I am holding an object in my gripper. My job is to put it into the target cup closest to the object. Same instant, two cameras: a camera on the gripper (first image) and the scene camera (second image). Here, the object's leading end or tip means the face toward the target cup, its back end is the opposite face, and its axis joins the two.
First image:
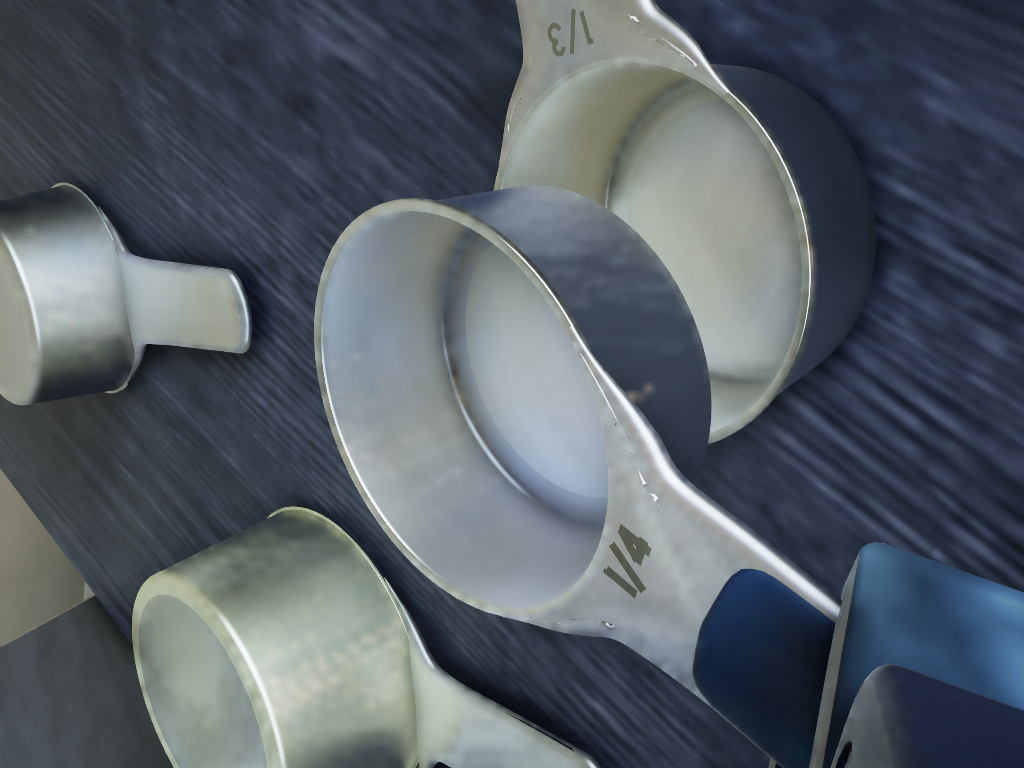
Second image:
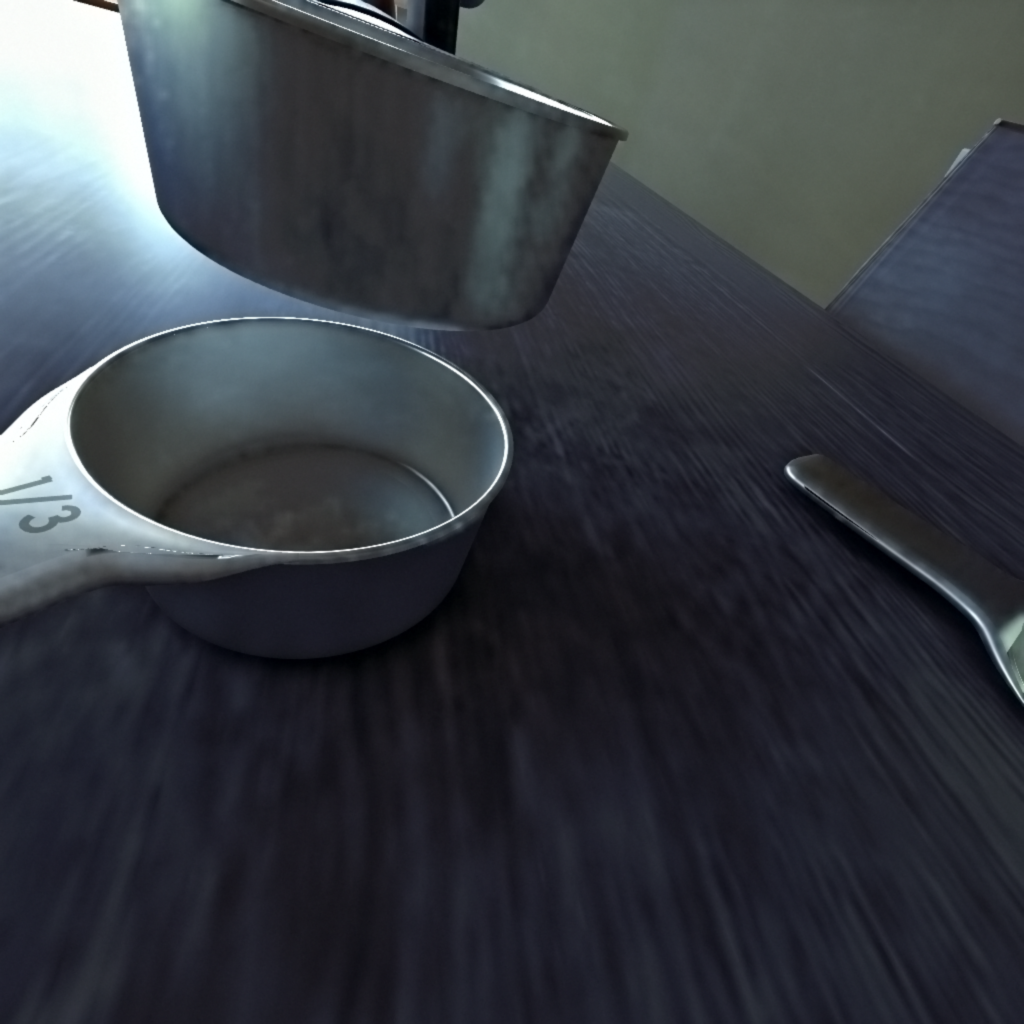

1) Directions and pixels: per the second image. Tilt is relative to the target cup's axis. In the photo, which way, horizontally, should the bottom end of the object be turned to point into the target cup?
Right

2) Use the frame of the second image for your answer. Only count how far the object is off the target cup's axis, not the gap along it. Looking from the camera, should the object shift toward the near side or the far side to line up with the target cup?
Near side

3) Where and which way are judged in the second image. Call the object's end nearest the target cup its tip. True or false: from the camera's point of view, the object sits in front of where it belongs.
False

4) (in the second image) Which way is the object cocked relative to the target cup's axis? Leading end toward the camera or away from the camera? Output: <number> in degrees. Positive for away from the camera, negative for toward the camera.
-0.7

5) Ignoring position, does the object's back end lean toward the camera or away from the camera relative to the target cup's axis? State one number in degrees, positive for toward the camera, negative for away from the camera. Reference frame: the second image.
-0.7
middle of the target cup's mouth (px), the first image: (631, 259)
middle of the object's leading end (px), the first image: (568, 362)
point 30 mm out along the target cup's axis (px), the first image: (504, 296)
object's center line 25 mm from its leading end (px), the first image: (446, 417)
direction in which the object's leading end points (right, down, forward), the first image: [0.70, -0.31, 0.64]
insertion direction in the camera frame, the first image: [0.69, -0.25, 0.67]
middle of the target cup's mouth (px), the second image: (316, 407)
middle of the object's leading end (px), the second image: (374, 250)
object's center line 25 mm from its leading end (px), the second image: (401, 40)
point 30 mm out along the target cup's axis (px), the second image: (314, 203)
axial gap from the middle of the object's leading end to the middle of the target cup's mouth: 23 mm
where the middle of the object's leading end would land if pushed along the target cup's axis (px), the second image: (366, 382)
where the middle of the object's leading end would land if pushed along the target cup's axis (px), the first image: (658, 329)

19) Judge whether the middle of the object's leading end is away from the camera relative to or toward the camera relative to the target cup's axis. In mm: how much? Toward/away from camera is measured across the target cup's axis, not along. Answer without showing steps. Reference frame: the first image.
toward, 1 mm

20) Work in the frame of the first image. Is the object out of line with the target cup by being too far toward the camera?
Yes

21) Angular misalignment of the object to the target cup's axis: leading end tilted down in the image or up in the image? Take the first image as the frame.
up

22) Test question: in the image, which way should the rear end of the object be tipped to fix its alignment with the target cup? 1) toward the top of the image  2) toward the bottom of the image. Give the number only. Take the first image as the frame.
1

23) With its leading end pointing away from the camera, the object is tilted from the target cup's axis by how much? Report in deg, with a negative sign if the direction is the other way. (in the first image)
-2.3
